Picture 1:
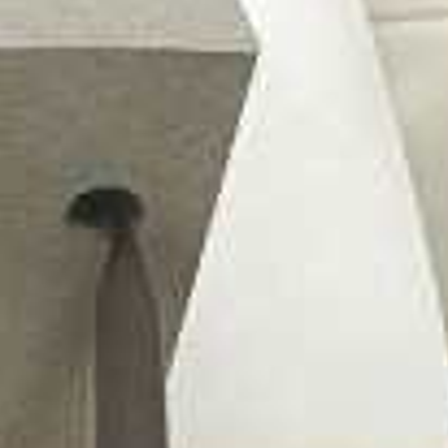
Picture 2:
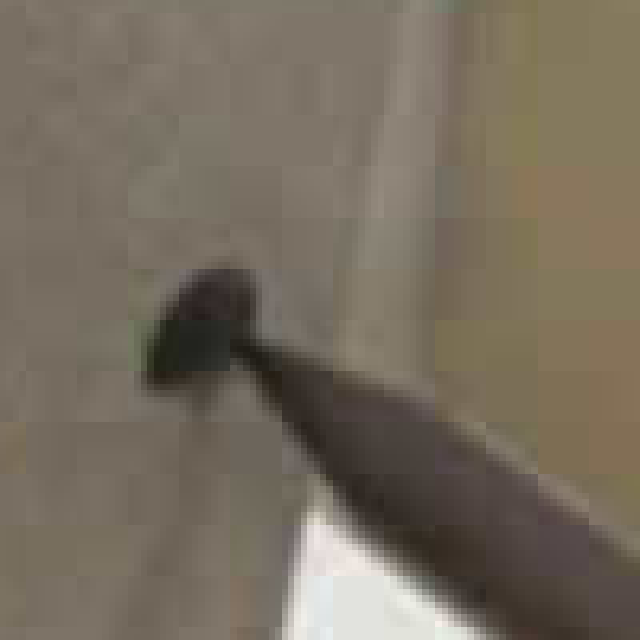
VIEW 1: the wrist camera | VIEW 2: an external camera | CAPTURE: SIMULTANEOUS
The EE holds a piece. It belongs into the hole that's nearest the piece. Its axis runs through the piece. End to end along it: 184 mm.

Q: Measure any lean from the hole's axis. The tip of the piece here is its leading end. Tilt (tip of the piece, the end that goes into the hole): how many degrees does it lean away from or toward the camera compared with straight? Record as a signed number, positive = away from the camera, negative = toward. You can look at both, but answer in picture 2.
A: 4°

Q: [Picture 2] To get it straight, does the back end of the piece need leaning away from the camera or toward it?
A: Away from the camera

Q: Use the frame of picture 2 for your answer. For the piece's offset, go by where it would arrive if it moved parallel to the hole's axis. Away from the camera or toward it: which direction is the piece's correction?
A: Toward the camera.

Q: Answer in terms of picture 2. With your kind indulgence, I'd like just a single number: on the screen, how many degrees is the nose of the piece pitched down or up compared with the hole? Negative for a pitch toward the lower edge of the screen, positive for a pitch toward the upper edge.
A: +8°

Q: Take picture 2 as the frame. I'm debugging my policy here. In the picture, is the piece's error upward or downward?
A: Upward
